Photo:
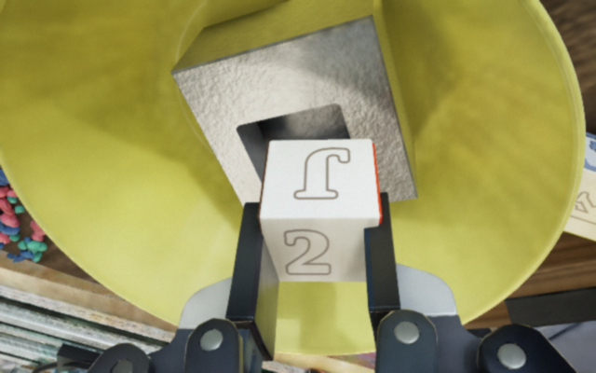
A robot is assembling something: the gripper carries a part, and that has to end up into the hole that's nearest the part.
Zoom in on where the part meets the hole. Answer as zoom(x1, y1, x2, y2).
zoom(170, 20, 510, 360)
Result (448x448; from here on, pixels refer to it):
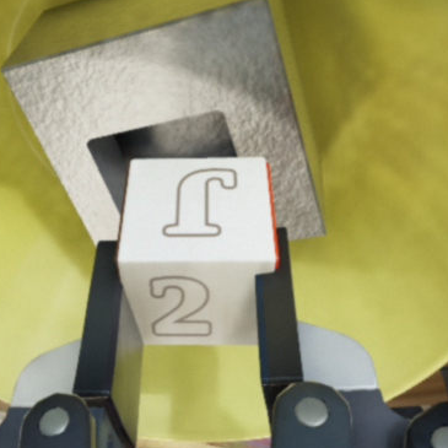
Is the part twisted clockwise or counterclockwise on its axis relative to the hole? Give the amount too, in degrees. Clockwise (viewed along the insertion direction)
clockwise, 16 deg
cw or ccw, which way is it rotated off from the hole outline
cw
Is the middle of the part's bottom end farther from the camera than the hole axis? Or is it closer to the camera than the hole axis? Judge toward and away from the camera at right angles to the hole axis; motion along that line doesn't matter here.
closer
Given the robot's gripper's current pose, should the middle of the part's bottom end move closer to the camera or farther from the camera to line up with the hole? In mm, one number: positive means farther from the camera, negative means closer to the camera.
7
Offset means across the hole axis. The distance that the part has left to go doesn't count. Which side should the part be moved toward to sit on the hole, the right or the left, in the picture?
left
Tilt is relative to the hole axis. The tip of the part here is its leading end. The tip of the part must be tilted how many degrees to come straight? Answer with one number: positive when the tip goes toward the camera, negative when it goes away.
-5°
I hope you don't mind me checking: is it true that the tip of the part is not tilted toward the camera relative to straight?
No
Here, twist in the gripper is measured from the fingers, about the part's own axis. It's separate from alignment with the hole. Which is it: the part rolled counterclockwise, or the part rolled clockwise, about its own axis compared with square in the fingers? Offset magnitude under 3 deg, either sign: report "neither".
clockwise
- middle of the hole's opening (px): x=173, y=181
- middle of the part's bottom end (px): x=198, y=204
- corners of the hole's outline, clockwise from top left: x=83, y=140, x=222, y=108, x=258, y=220, x=133, y=242
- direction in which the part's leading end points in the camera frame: [0.05, -0.72, 0.69]
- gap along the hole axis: 15 mm
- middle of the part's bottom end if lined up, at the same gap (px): x=164, y=218
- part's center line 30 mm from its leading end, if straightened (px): x=183, y=295
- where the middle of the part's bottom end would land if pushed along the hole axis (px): x=204, y=167
